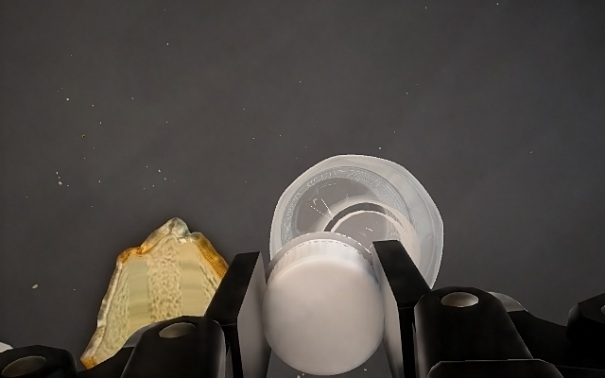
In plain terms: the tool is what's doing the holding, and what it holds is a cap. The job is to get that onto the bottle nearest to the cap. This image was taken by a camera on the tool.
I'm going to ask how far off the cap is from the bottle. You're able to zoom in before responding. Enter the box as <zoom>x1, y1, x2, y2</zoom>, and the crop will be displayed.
<zoom>160, 98, 440, 378</zoom>
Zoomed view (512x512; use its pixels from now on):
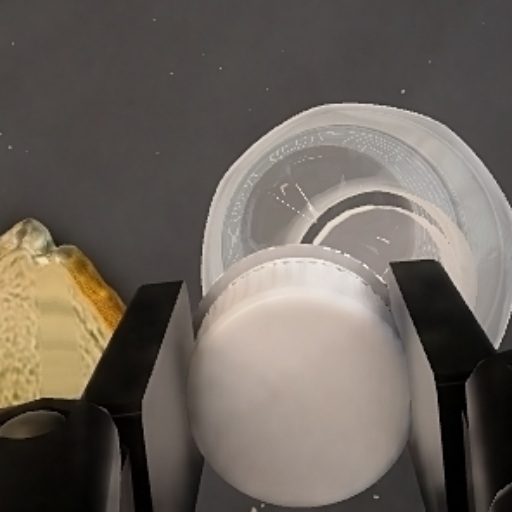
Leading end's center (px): (299, 349)
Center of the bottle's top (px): (383, 283)
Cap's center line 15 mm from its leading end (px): (300, 397)
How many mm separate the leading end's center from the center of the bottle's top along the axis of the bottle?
Can't tell exactly from nearly end-on: probably 7 to 22 mm. A look from the side would help.
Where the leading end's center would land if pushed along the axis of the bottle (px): (296, 327)
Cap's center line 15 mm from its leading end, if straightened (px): (301, 372)
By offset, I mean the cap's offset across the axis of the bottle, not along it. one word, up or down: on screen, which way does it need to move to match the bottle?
up
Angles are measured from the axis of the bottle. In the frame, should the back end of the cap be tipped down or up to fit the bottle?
up
